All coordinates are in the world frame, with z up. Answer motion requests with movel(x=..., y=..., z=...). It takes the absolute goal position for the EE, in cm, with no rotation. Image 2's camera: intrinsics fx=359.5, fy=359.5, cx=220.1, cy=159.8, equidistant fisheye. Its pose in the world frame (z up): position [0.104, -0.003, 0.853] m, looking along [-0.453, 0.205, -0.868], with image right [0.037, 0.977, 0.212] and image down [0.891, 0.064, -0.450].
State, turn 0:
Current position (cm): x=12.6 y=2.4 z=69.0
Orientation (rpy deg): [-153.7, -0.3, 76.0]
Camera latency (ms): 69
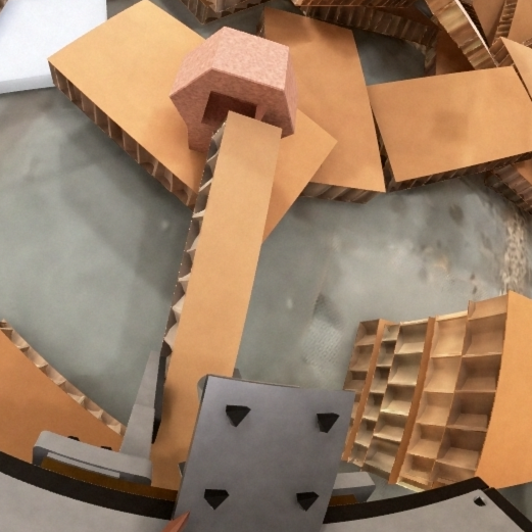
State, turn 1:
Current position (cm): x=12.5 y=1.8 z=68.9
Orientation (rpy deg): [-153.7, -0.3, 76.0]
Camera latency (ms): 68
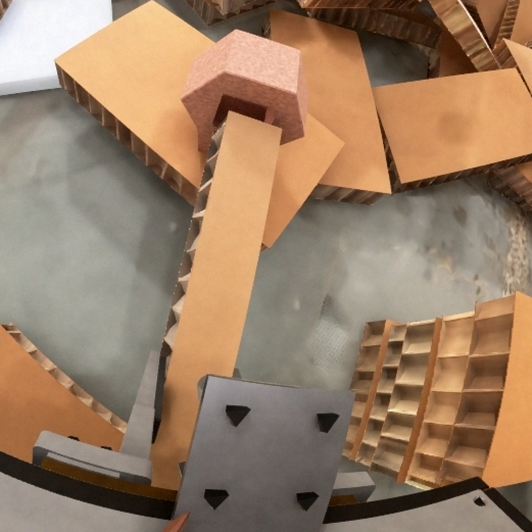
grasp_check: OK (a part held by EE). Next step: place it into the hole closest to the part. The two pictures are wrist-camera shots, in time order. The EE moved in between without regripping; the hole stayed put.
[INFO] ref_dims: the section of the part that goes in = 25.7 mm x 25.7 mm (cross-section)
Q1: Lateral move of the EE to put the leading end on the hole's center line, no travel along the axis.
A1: movel(x=12.4, y=1.5, z=69.1)
